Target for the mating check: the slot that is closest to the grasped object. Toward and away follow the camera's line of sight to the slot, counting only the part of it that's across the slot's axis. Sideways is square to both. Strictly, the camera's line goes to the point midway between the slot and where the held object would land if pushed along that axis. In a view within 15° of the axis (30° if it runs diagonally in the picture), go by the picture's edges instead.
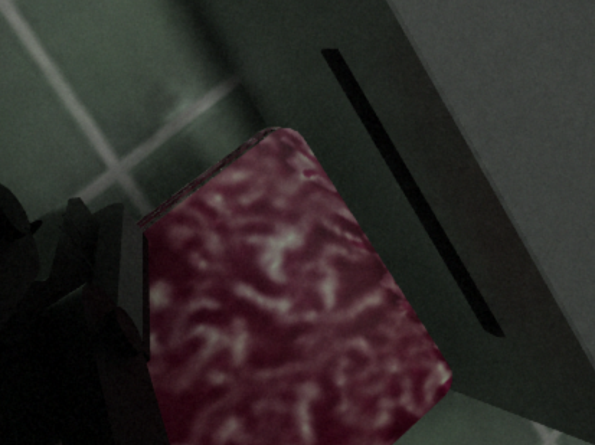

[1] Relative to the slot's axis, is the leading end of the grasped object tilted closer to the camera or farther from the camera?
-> closer
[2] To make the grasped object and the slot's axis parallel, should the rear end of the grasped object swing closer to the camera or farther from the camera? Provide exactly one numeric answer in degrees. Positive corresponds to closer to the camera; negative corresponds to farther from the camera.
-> 9
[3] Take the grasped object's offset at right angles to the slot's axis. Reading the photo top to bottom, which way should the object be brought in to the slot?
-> Toward the top
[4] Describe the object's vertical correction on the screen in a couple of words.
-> Move it up
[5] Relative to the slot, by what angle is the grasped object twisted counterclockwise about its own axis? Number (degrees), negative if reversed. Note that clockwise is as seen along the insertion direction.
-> -3
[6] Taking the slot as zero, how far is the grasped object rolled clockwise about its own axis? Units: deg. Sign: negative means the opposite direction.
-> 3
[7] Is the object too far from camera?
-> Yes
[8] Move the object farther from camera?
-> No
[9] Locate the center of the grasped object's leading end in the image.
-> (376, 254)
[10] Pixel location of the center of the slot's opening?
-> (415, 197)
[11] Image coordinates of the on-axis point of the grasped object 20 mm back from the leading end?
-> (285, 329)
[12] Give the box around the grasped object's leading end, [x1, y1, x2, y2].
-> [289, 121, 455, 375]
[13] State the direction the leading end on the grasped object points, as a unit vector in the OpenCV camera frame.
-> [0.79, -0.57, 0.24]
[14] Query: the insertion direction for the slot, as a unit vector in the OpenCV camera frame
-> [0.74, -0.54, 0.40]
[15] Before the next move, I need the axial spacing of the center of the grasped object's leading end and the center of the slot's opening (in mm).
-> 10.1
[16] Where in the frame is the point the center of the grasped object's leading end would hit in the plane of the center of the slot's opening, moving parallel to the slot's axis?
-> (414, 218)
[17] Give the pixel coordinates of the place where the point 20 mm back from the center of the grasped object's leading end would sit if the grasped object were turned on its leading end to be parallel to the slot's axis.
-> (292, 331)
